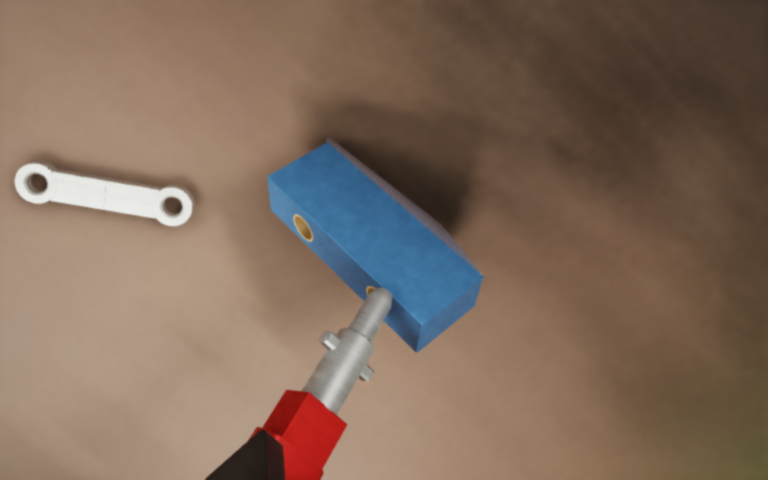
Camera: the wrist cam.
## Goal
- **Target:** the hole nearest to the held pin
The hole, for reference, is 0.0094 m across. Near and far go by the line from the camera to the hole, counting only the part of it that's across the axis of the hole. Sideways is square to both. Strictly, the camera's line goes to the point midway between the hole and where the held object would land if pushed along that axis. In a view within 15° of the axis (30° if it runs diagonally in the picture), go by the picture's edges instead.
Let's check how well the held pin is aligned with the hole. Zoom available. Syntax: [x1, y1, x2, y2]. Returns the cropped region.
[280, 230, 440, 390]
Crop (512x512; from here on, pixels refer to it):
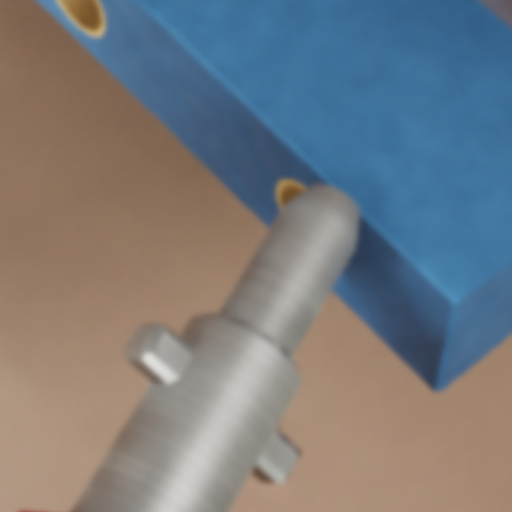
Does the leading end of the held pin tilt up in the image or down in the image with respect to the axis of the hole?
up
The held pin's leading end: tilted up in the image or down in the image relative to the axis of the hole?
up
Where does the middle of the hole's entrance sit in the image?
(311, 224)
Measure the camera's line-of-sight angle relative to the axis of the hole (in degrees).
67 deg
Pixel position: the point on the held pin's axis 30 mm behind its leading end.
(180, 460)
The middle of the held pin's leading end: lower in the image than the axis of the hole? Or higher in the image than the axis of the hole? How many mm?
higher, 0.6 mm
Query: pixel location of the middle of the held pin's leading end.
(335, 200)
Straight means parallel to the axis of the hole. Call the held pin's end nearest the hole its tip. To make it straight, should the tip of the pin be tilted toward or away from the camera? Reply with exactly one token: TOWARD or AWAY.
TOWARD
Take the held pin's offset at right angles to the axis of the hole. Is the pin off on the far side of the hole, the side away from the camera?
No
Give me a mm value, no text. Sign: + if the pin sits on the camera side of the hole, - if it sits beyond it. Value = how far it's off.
10.8
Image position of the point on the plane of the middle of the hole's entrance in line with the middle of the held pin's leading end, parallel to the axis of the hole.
(344, 194)
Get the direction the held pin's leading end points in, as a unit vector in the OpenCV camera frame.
[0.46, -0.74, 0.49]
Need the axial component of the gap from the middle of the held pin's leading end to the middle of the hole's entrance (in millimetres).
1.1 mm
